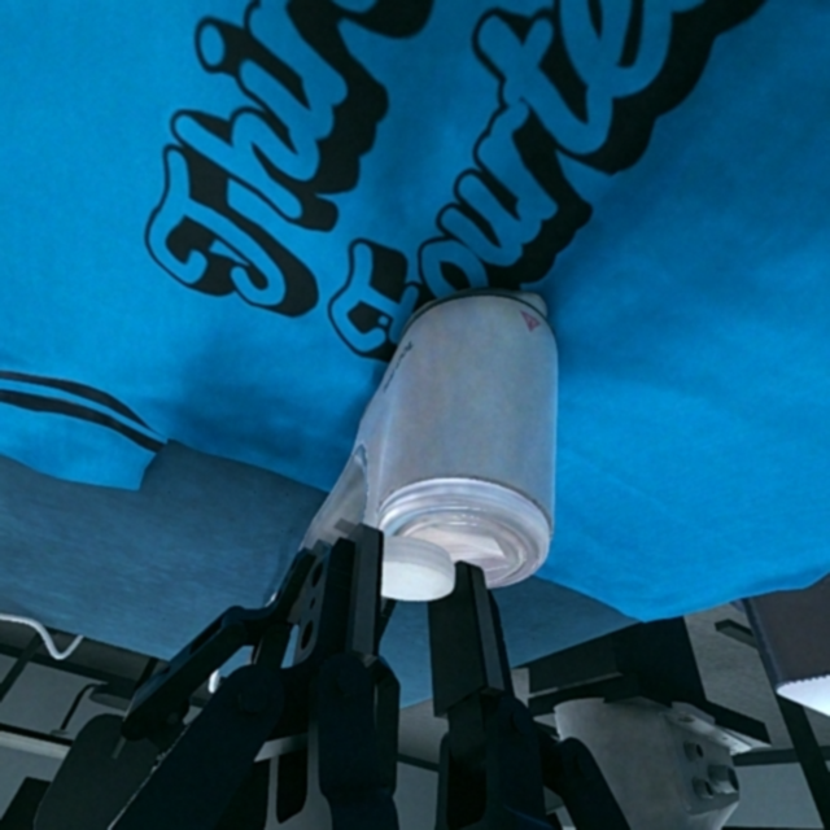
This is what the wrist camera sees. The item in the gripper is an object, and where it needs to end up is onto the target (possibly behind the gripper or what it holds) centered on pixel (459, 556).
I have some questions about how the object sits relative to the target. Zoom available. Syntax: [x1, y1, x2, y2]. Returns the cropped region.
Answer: [210, 380, 550, 720]
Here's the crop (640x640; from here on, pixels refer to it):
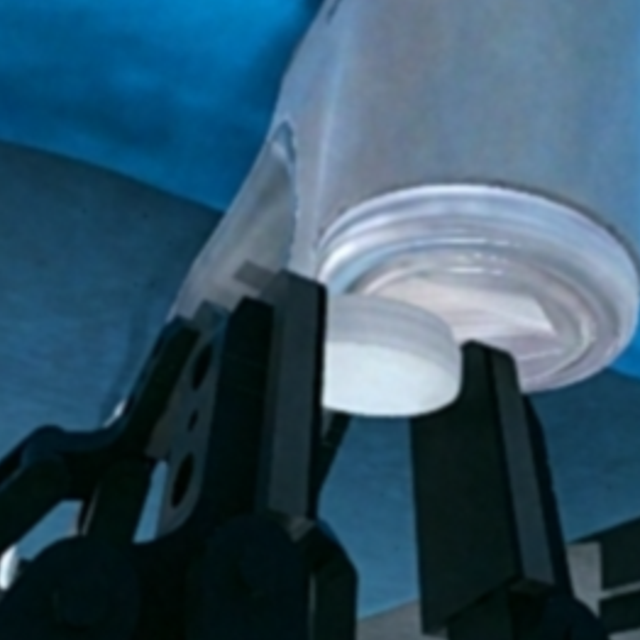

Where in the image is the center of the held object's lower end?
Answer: (371,332)

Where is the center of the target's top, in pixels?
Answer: (469,332)

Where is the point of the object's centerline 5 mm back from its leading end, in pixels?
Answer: (368,361)

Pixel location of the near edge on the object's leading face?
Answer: (372,294)

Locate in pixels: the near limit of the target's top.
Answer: (482,268)

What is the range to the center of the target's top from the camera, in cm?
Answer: 15.2 cm

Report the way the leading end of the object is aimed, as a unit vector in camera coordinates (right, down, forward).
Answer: [0.10, -0.75, 0.65]

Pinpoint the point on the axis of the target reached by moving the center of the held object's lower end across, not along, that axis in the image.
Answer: (468,353)

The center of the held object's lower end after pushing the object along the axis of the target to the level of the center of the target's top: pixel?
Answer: (374,312)

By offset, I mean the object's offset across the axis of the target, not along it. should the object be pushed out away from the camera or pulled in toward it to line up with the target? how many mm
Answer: pushed out away from the camera, 2.5 mm

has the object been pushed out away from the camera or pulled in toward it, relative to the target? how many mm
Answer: pulled in toward the camera, 2.5 mm

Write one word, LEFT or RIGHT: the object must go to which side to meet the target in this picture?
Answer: RIGHT

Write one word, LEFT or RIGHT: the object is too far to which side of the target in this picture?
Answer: LEFT

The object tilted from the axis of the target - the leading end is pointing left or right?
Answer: left

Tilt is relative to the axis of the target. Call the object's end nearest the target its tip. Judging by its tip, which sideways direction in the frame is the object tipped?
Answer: Left

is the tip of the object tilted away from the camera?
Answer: no
